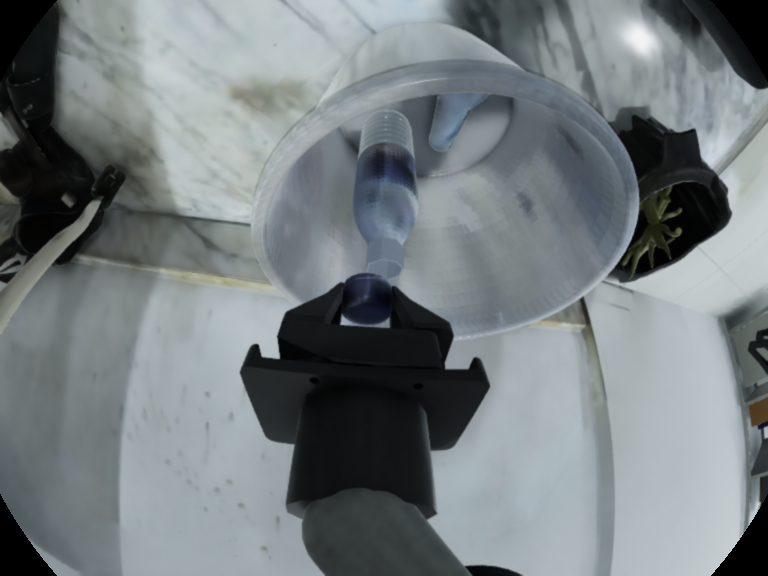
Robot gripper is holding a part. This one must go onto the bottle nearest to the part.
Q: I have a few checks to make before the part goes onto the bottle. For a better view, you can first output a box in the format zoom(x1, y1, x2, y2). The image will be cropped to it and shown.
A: zoom(280, 210, 410, 340)
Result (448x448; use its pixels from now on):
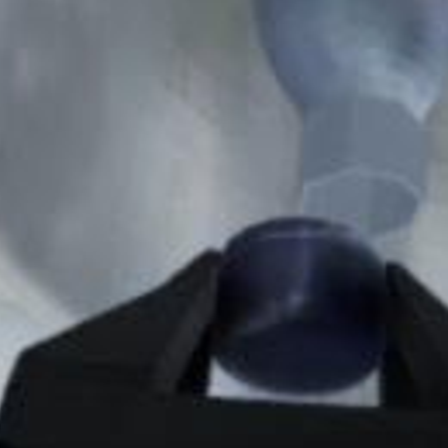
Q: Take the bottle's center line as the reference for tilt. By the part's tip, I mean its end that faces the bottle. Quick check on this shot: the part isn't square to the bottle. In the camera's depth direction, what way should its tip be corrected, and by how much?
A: Toward the camera, 6°
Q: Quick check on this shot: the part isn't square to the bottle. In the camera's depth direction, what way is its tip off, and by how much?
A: Away from the camera, 6°
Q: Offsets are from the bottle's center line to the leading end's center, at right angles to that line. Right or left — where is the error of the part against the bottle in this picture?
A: Left
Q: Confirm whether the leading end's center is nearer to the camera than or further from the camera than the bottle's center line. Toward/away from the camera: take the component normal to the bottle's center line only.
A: Nearer
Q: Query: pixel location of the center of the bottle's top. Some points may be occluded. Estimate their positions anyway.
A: [360, 206]
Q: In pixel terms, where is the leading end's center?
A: [301, 261]
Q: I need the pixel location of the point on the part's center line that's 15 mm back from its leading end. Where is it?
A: [298, 323]
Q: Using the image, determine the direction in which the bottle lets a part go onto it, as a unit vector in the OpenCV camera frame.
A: [0.01, -0.87, 0.50]
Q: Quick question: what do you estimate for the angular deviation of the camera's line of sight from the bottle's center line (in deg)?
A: 57°
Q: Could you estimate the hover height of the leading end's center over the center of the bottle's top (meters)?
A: 0.0194 m
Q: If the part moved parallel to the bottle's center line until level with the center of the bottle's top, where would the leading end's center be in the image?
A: [305, 184]
